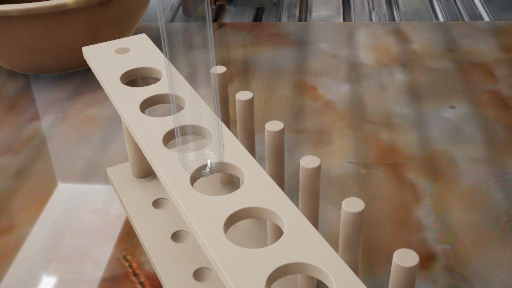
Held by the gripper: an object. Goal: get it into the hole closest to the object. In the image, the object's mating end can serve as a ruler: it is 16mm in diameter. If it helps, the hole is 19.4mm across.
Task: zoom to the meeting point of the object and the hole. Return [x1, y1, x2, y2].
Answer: [80, 20, 280, 220]
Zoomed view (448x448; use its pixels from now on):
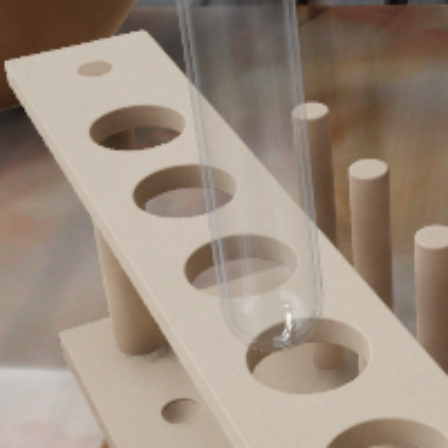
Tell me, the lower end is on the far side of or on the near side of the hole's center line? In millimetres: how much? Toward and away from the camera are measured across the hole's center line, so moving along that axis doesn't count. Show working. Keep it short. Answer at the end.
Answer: Lower end at [277, 343], hole at [308, 353]
Gap along the axis ≈ 1.5 mm
Pushed straight in, it lands at [278, 350]
Its miss has a component of 5.9 px to the far side
Scale that way ≈ 3.85 px/mm
Offset = 5.9 / 3.85 = 1.5 mm
Final answer: far side, 1.5 mm
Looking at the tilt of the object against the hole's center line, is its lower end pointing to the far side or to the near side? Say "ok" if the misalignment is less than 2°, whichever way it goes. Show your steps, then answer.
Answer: If it were straight, the object would be seen about 53° from end-on
It's seen about 56° from end-on
Its top leans 56 - 53 = 3° to the far side, so its lower end points to the near side
Final answer: near side
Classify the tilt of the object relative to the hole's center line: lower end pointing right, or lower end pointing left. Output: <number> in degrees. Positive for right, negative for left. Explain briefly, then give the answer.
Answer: Lower end at [277, 343]
50 mm back along its center line: [241, 47]
If it were straight, that would be at [249, 55]
The difference has a component of 7.0 px left
At about 7.26 px/mm, that's 7.0 / 7.26 = 1.0 mm
Its top leans asin(1.0 / 50) = 1° that way, so its lower end points right
Final answer: +1
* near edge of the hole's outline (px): [313, 393]
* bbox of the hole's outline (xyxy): [246, 316, 370, 393]
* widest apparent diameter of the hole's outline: 124 px
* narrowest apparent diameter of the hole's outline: 76 px
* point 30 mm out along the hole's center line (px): [295, 191]
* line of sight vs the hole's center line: 52°
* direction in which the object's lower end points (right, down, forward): [0.05, 0.85, 0.53]
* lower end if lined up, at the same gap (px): [308, 346]
